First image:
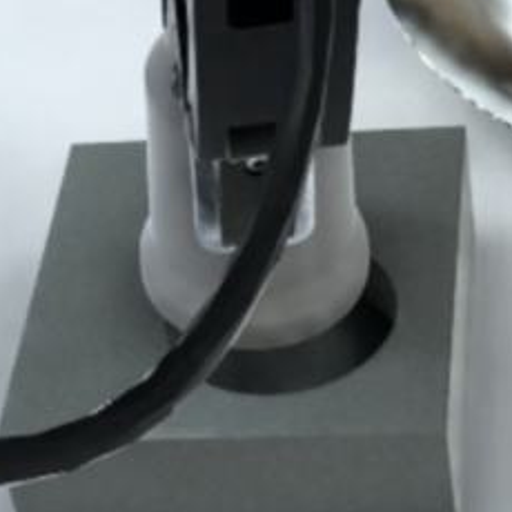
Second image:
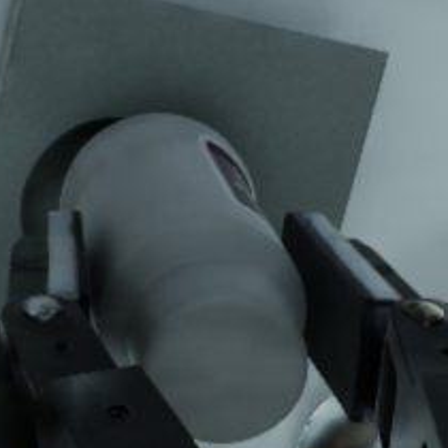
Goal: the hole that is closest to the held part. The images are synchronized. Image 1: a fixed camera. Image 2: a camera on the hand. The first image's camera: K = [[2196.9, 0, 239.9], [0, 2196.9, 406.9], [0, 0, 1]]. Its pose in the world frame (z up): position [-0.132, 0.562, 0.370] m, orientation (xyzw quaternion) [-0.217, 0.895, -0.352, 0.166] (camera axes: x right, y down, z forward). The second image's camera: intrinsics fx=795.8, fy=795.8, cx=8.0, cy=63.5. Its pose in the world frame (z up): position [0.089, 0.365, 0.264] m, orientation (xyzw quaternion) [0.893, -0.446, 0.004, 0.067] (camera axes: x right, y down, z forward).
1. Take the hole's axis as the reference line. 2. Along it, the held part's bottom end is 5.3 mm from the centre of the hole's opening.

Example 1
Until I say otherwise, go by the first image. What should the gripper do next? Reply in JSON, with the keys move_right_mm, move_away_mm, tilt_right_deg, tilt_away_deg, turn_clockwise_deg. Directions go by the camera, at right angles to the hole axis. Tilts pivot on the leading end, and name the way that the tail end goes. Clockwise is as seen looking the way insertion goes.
{"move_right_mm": 3.4, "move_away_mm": -8.6, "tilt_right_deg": -5, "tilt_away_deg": 6, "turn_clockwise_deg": 0}
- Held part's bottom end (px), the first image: (255, 268)
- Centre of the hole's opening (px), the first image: (280, 312)
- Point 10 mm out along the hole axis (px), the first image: (273, 275)
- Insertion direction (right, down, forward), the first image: [0.14, 0.70, 0.70]
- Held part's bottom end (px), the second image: (153, 202)
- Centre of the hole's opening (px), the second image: (114, 210)
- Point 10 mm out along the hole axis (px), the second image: (122, 223)
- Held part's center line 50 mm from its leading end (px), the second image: (193, 306)
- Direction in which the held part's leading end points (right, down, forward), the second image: [0.03, -0.20, 0.98]
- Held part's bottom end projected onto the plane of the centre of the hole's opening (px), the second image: (148, 196)
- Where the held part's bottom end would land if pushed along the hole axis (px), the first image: (258, 288)

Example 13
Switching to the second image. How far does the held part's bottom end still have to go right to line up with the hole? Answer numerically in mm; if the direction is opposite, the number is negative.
-8.6
